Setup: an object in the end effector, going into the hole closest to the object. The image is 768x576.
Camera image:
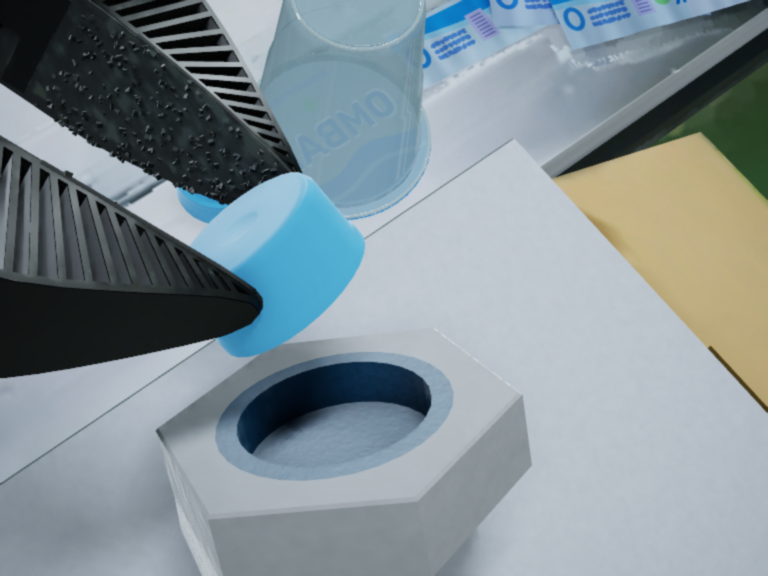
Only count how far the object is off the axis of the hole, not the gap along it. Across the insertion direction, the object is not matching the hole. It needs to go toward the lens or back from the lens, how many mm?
Toward the lens, 1 mm.
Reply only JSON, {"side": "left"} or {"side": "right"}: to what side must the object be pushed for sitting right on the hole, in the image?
{"side": "right"}
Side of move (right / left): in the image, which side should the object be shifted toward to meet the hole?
Right
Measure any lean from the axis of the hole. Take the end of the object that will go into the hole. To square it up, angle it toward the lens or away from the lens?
Toward the lens
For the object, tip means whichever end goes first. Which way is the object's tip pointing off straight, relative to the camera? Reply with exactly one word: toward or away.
away
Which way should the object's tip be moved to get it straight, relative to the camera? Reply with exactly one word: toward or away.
toward
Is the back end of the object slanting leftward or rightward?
It slants leftward.
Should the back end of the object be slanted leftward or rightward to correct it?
It should be slanted rightward.
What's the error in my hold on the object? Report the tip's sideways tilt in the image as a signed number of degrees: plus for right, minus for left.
27°
